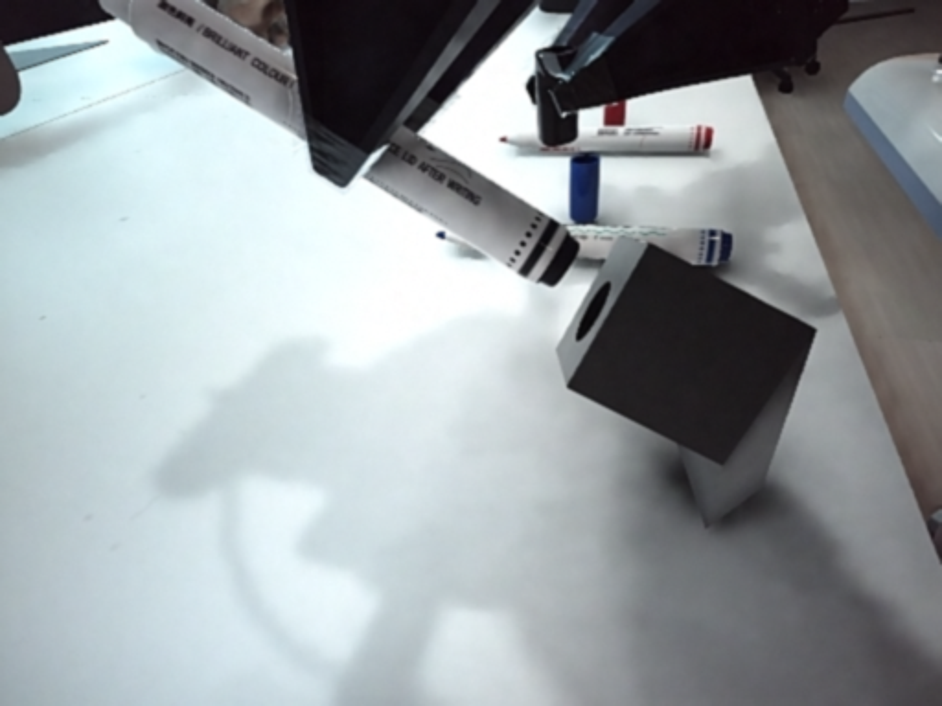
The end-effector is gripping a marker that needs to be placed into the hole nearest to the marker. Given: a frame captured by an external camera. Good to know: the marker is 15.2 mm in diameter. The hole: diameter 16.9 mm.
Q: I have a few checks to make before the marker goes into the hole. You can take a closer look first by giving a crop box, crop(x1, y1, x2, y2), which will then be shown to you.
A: crop(310, 100, 740, 530)
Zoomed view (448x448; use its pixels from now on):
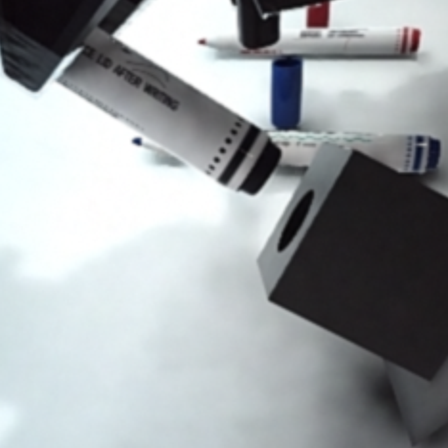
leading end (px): (268, 174)
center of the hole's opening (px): (295, 221)
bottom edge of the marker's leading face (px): (253, 197)
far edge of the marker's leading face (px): (265, 173)
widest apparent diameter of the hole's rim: 71 px
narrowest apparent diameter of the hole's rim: 15 px
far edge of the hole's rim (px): (289, 217)
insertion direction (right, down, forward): [0.89, 0.45, 0.05]

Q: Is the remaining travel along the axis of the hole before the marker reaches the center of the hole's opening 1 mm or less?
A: no
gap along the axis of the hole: 11.8 mm
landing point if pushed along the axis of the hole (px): (313, 197)

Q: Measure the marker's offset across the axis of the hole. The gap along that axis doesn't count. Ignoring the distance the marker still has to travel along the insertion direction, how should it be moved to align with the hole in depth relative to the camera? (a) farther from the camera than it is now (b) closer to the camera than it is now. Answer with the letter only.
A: a

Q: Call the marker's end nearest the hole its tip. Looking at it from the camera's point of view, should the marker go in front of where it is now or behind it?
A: behind

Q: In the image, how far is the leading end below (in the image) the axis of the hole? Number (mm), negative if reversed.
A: -6.7

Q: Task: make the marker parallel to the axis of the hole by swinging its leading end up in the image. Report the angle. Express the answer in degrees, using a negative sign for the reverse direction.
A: 5

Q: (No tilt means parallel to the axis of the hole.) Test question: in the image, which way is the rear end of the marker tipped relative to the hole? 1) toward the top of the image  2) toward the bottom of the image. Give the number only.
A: 1
